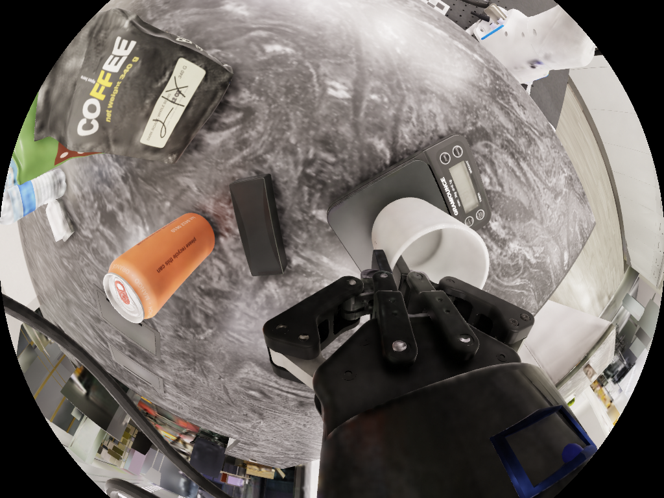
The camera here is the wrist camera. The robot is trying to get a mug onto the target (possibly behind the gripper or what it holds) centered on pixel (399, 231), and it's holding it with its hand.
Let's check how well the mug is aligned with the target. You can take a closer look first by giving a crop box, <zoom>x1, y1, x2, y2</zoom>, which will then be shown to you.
<zoom>250, 110, 530, 390</zoom>
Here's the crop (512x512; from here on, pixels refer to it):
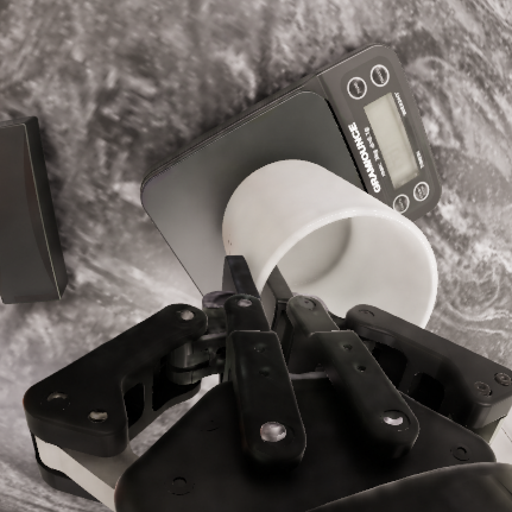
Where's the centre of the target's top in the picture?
(273, 222)
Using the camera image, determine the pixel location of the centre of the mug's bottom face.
(289, 226)
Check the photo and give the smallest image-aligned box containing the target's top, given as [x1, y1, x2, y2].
[129, 81, 387, 339]
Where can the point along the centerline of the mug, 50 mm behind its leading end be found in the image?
(315, 261)
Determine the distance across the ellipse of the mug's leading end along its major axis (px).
134 px
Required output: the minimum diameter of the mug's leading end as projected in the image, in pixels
122 px
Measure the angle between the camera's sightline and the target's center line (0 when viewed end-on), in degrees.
27°
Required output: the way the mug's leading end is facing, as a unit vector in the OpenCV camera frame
[0.05, -0.39, 0.92]
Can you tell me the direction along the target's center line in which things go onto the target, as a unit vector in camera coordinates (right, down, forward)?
[0.00, -0.43, 0.90]
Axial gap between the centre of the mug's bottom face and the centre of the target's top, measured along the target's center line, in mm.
17.9 mm
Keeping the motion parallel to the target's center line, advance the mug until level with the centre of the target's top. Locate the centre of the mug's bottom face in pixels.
(280, 216)
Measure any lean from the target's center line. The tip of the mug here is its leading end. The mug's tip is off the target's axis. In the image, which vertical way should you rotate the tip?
Up
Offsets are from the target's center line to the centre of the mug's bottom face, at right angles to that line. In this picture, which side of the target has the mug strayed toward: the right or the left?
It has strayed toward the right.
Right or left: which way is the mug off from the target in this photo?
It's off to the right.
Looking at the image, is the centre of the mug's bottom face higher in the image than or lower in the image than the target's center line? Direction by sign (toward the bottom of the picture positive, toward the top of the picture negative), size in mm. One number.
-4.5
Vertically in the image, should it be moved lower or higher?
Lower
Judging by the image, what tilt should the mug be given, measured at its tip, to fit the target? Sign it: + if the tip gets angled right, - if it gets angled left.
-3°
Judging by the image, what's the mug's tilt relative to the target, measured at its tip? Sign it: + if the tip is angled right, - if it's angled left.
3°
